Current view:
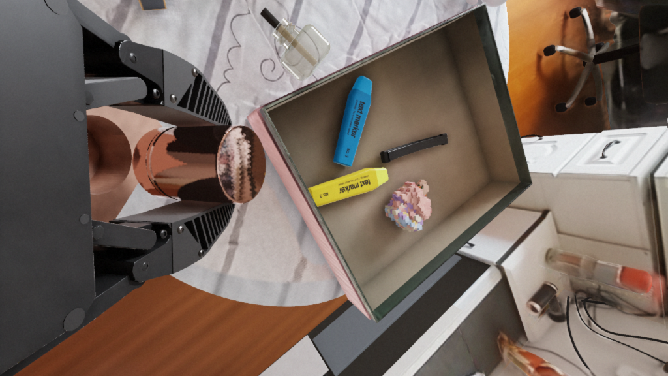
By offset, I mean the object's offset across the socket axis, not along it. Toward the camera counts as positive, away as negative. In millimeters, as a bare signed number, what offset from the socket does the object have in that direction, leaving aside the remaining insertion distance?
-13.9
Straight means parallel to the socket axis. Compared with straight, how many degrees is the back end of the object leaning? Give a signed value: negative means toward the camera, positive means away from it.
-11°
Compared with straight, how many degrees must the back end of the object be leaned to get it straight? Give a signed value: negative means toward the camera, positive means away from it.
+11°
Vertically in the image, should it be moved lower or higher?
Higher
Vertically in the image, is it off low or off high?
Low
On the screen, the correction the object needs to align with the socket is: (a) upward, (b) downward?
(a) upward
